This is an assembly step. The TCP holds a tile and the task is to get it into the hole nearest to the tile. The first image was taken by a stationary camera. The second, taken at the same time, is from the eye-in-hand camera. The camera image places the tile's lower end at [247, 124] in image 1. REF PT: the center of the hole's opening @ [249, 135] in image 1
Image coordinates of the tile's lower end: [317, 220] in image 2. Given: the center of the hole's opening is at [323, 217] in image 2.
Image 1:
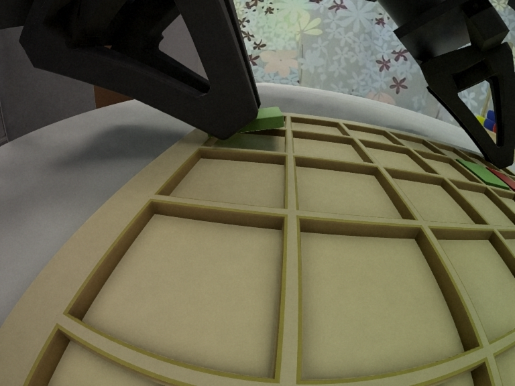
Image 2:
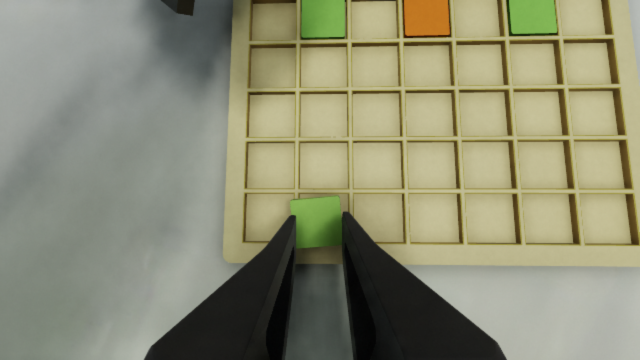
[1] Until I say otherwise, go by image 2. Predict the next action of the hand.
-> Swing the tile's tail end 10° up in the image, pivoting on its leading end. Roll it 5° clockwise, as seen from its tail end. Shift the tile 0.32 cm right and 0.13 cm up in the image. Then slide it straight in.

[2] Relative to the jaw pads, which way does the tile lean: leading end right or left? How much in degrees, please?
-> Can't tell exactly from this view: somewhere between 11° left and 20° right. I'd look again from closer, or from another side.
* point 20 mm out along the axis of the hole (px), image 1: [251, 80]
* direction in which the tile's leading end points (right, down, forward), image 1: [0.13, 0.87, 0.47]
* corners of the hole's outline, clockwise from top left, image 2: [298, 193], [348, 193], [349, 242], [298, 242]
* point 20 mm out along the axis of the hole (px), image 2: [323, 220]
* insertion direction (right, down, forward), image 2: [0.03, 0.10, 1.00]
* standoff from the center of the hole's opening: 0.33 cm
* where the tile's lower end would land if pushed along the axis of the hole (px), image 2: [317, 220]
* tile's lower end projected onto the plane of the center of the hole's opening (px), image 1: [247, 133]
